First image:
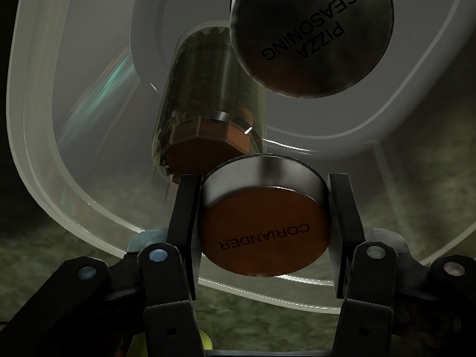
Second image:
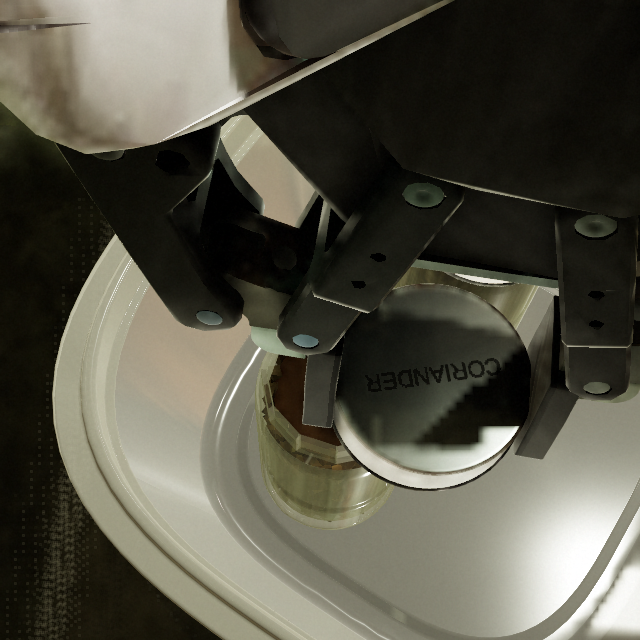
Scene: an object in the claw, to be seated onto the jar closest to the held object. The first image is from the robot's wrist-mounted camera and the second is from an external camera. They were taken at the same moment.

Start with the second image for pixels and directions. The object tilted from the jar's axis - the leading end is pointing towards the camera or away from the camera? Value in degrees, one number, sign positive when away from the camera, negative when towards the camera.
+1

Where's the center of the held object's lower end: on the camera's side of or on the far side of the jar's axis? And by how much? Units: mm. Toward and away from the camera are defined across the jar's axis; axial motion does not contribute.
camera's side, 2.7 mm

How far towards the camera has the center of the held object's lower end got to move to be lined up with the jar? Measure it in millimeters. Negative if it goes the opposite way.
-2.7

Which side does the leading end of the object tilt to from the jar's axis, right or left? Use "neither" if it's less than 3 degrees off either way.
neither

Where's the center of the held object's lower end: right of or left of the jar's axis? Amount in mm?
right, 19.7 mm

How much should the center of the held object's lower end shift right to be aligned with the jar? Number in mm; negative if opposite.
-19.7

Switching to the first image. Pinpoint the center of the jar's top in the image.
(205, 179)

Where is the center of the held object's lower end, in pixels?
(262, 203)

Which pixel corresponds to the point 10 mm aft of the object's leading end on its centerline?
(262, 225)

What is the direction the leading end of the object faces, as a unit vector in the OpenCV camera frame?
[0.02, -0.67, 0.74]

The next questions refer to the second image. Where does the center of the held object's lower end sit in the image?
(424, 394)

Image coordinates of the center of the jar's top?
(341, 373)

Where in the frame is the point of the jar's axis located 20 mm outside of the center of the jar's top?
(345, 343)

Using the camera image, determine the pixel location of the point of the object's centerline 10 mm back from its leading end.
(430, 381)

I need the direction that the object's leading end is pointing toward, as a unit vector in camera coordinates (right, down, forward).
[-0.03, 0.36, 0.93]

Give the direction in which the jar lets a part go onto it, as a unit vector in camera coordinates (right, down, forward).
[-0.03, 0.38, 0.93]

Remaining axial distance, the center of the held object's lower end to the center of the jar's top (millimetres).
6.9 mm

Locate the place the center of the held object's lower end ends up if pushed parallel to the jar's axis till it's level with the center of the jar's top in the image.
(420, 404)

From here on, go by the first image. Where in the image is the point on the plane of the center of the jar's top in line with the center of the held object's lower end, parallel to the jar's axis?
(262, 189)

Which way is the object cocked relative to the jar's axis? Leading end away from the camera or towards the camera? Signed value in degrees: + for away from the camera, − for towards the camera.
-1
